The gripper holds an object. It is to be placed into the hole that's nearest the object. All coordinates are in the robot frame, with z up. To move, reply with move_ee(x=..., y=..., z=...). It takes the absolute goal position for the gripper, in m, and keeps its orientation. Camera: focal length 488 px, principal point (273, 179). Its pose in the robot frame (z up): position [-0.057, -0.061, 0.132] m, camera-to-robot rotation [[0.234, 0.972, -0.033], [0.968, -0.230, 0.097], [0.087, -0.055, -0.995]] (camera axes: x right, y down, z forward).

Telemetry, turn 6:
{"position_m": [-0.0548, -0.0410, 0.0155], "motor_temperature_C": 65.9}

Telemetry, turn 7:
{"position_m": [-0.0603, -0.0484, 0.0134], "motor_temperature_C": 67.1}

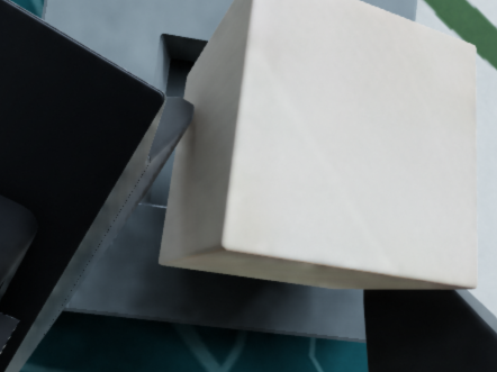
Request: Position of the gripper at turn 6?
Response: [-0.0548, -0.0410, 0.0155]
